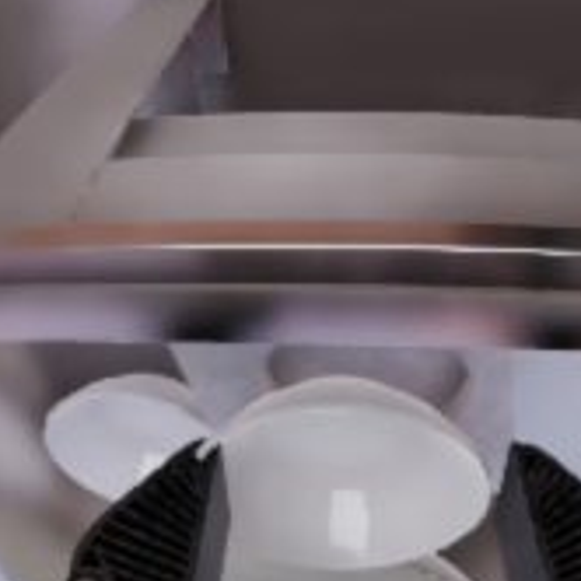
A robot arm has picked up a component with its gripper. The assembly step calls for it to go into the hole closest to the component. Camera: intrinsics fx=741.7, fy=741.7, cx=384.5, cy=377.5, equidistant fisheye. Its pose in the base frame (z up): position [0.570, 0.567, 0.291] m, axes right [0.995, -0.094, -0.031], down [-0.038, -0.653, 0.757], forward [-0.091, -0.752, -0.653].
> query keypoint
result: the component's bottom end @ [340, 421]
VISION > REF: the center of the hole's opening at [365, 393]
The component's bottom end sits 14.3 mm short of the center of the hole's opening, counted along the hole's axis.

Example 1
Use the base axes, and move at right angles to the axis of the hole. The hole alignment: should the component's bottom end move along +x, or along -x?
+x
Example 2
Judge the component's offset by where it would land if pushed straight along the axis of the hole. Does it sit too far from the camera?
No.
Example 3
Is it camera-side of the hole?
Yes.
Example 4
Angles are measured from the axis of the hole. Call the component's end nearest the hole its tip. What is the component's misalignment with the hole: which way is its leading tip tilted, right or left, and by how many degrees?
Left, 3.3 degrees
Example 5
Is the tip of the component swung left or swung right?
It's swung left.
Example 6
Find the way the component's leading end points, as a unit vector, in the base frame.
[-0.06, 0.01, -1.00]
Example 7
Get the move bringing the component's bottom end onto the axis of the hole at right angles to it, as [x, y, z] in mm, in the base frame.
[4.7, -6.4, 0.0]
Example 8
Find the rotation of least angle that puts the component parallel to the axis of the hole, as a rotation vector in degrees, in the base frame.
[-1, -3, 0]
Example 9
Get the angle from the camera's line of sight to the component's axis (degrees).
52.8
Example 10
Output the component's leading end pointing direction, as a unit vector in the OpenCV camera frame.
[-0.03, -0.76, 0.65]
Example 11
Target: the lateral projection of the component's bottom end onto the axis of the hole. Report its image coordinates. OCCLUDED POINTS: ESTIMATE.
[362, 436]
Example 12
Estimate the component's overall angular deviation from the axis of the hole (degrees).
3.3
